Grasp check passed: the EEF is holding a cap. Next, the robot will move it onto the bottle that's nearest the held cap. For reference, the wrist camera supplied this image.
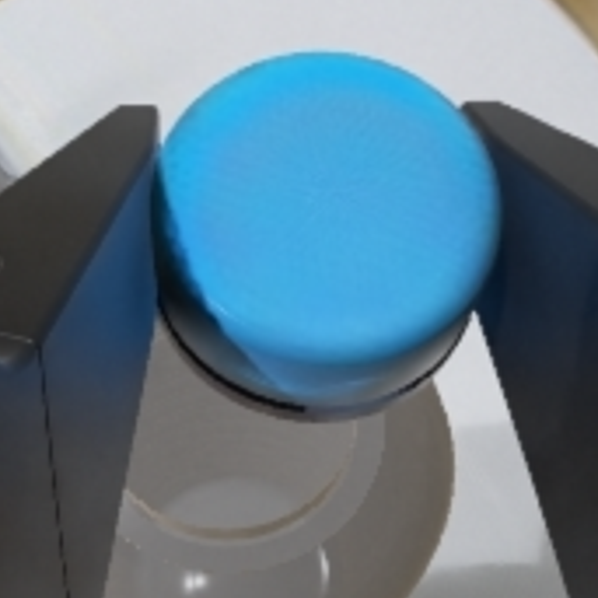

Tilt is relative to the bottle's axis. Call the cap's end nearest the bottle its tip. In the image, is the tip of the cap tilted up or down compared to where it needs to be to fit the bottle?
down

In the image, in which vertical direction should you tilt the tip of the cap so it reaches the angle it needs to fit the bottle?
Up

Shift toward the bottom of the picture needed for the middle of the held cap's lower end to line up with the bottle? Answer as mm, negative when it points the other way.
12.1
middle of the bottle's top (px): (226, 400)
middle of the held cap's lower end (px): (313, 268)
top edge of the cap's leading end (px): (302, 130)
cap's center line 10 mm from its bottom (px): (325, 222)

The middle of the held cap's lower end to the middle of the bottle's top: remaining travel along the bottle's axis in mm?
Unclear when looking along the axis: probably 0 to 8 mm. A side view would help.
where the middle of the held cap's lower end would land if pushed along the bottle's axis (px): (308, 282)
